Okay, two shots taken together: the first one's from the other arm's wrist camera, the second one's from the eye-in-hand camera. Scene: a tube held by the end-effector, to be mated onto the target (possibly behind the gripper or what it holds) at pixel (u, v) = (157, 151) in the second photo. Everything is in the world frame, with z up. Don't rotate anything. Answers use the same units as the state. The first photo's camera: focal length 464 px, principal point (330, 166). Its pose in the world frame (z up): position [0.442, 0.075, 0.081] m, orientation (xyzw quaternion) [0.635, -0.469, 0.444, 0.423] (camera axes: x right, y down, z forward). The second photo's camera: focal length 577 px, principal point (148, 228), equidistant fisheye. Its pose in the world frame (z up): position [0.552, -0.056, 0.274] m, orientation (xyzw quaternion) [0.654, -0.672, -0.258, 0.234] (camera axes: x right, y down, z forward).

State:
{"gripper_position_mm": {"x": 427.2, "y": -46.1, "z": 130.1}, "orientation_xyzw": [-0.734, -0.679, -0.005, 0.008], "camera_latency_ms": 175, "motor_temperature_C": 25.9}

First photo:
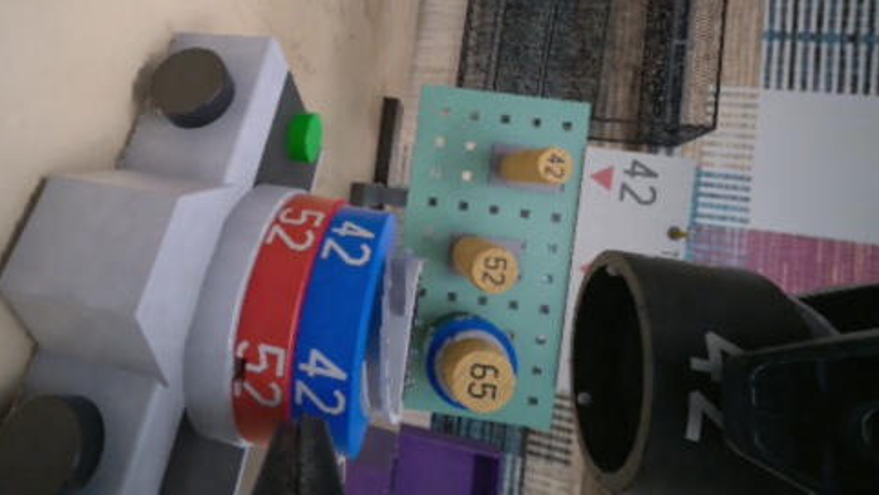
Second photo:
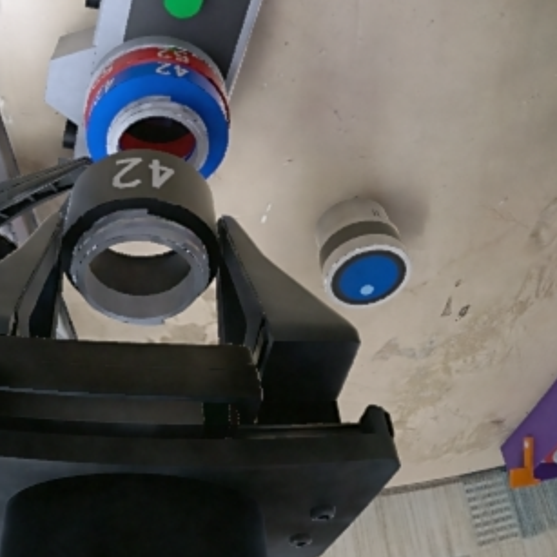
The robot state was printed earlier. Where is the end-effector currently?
{"x": 427.2, "y": -46.1, "z": 130.1}
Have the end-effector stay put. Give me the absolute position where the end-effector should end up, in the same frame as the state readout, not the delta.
{"x": 427.2, "y": -46.1, "z": 130.1}
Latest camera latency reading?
175 ms
